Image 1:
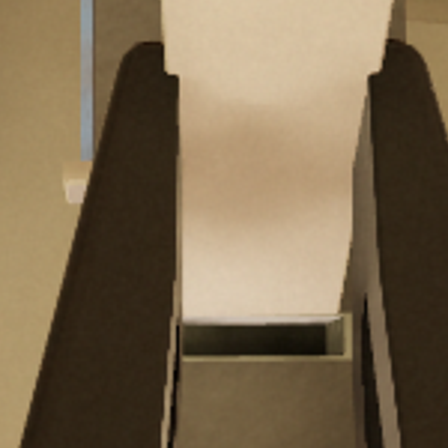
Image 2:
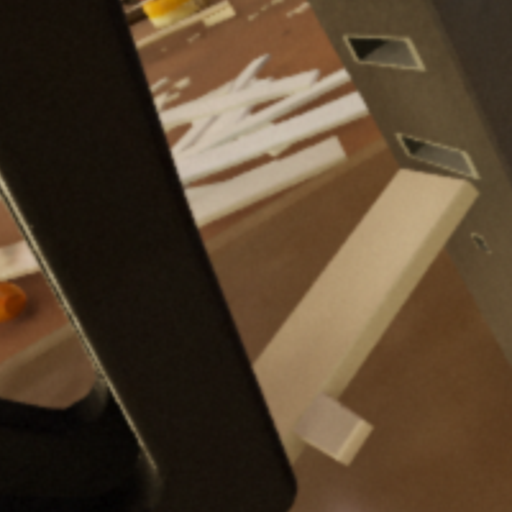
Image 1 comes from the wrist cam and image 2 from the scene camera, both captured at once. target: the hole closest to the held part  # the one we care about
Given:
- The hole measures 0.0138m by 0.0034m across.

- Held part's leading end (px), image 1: (259, 301)
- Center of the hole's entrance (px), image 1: (262, 336)
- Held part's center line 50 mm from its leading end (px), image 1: (264, 55)
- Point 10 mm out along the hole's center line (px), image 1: (276, 329)
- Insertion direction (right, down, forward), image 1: [-0.10, 0.15, 0.98]
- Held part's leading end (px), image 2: (438, 178)
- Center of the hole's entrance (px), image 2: (434, 154)
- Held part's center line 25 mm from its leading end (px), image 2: (311, 356)
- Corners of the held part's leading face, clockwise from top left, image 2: (401, 166), (467, 179), (479, 193), (413, 178)
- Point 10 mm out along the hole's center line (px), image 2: (371, 204)
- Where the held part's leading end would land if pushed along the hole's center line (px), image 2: (445, 173)
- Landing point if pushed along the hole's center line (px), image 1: (258, 302)
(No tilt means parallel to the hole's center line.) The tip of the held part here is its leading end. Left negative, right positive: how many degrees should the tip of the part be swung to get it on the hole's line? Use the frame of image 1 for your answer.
-6°
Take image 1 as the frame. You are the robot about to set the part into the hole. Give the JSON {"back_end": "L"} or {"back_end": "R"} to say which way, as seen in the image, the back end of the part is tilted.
{"back_end": "L"}
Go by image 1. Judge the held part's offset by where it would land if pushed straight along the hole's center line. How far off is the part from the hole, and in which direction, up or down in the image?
2.8 mm up
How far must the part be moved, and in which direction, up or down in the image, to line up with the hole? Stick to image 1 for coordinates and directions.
2.8 mm down
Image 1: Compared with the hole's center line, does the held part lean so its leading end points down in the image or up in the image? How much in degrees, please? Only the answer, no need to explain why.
Down, 13°
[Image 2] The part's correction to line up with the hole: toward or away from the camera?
Toward
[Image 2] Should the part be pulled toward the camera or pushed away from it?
pulled
